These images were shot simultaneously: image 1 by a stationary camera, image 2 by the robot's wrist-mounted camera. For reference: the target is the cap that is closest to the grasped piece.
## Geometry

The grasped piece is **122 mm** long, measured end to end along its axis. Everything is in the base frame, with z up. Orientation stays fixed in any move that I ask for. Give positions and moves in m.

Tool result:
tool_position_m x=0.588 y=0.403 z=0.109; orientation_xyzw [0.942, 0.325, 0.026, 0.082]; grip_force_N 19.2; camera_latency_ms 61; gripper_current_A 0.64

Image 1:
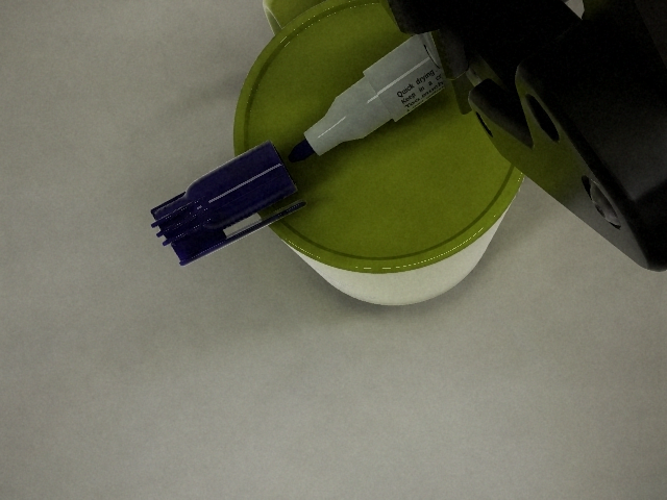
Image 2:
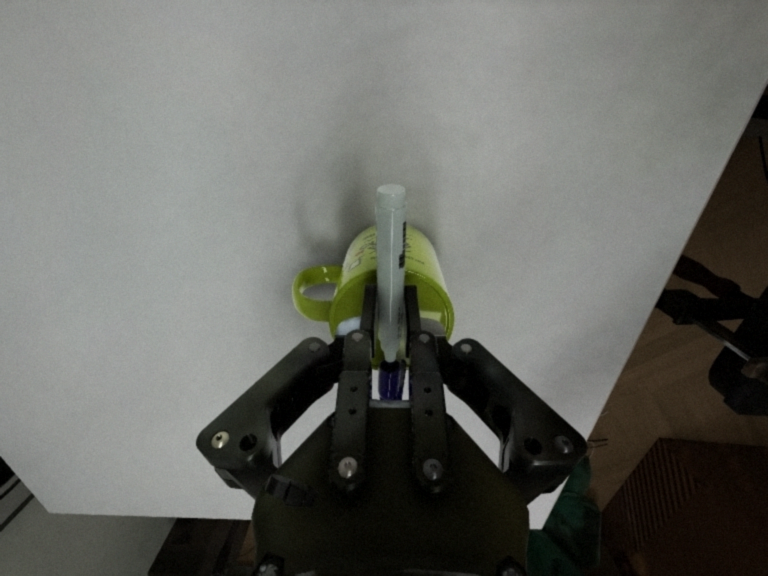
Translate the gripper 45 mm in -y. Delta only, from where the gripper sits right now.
x=0.000 y=-0.045 z=0.000
